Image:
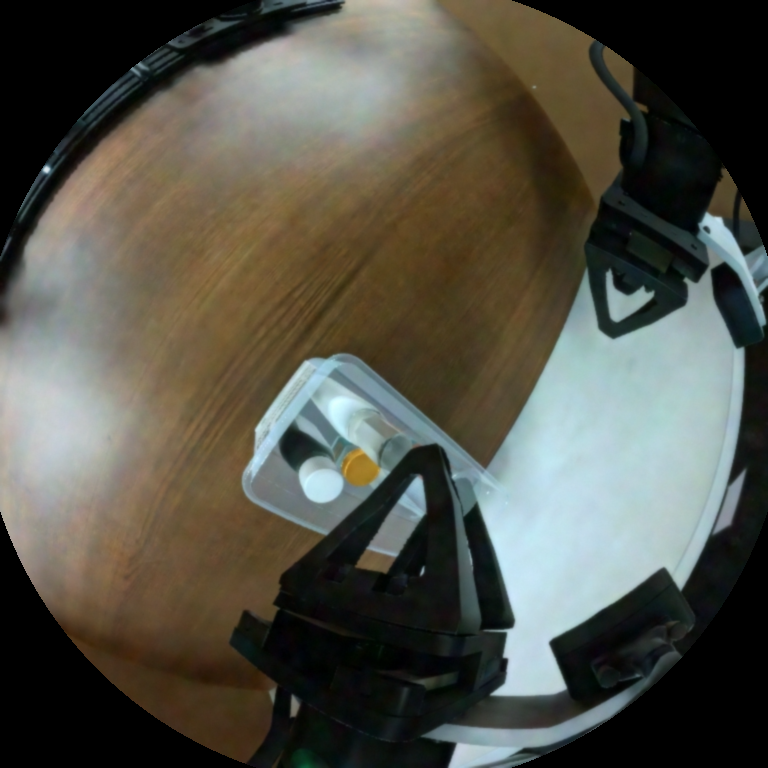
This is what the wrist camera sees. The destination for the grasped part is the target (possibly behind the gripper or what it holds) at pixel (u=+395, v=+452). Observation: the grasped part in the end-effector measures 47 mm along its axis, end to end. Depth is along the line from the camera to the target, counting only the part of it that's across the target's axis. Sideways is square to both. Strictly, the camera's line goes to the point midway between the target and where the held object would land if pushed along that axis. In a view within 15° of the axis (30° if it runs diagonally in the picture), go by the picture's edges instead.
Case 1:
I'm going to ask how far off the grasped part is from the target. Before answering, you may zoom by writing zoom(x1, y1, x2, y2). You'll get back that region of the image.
zoom(350, 390, 460, 500)
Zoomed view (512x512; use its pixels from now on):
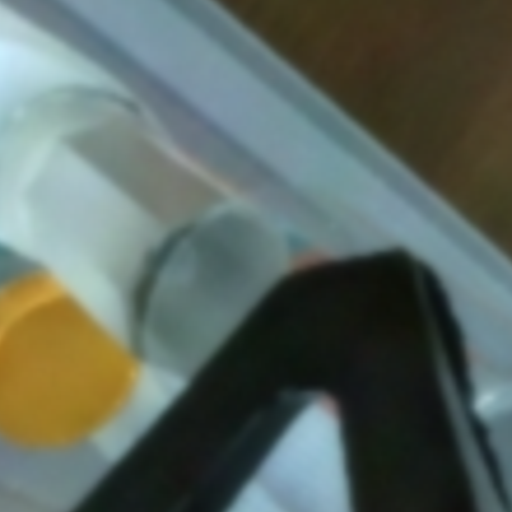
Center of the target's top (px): [210, 292]
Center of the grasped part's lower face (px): [261, 305]
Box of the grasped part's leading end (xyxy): [143, 184, 368, 417]
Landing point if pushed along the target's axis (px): [213, 266]

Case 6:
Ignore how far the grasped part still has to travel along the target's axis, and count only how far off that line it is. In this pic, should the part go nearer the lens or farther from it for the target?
Farther

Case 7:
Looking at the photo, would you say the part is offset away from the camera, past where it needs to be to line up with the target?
No
